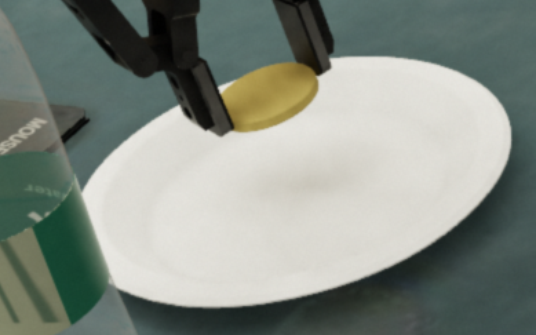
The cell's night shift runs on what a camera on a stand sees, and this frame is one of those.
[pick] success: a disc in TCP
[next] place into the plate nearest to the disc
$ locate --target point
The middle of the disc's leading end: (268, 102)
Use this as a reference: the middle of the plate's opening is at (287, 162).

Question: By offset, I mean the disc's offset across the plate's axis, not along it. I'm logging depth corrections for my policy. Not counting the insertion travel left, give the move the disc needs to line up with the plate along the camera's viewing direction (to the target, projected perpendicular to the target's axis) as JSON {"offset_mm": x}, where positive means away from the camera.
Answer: {"offset_mm": -8.4}
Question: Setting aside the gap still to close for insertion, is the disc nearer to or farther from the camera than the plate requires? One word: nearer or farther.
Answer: farther
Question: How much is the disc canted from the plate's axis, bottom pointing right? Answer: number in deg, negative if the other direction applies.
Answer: +6
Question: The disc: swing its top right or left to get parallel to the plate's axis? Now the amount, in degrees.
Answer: 6° right
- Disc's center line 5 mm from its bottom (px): (264, 93)
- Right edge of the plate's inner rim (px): (473, 109)
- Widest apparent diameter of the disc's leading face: 108 px
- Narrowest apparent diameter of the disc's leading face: 49 px
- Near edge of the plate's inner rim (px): (317, 267)
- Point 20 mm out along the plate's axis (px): (276, 125)
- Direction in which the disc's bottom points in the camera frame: [0.33, 0.83, 0.46]
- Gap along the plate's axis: 28.3 mm
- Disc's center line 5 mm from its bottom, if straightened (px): (265, 92)
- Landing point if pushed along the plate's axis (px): (283, 154)
